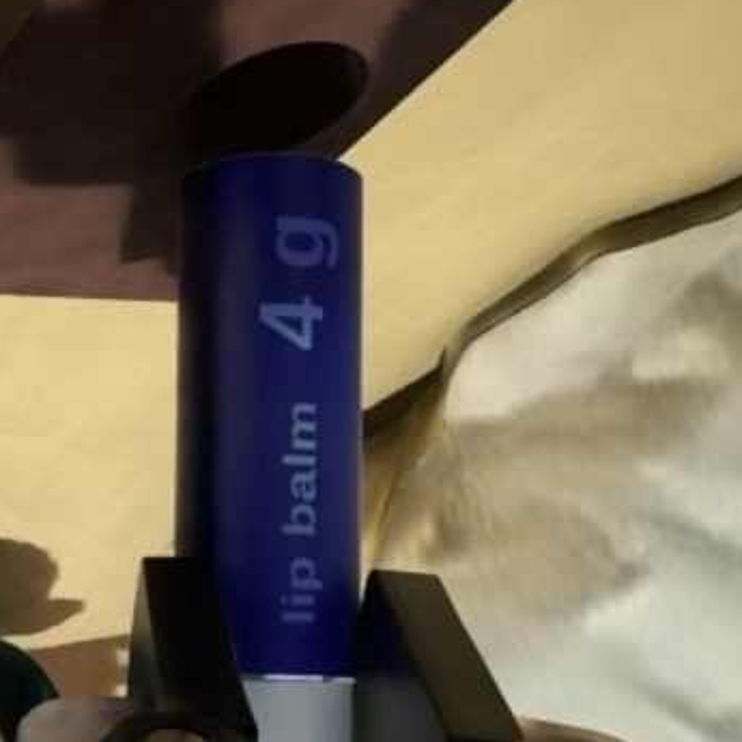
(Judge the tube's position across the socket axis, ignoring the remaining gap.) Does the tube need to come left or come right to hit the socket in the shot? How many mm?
Right, 2.5 mm

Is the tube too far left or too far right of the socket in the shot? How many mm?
Left, 2.5 mm

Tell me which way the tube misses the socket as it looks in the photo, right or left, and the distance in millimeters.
Left, 2.5 millimeters

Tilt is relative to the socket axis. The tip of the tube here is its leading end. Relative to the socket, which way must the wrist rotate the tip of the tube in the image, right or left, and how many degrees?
Left, 17 degrees

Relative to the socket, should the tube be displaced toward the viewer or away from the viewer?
Toward the viewer

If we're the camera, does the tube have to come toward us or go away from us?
toward us

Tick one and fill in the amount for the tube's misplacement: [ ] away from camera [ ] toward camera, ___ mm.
Away from camera, 6.0 mm

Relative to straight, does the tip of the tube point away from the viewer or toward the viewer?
toward
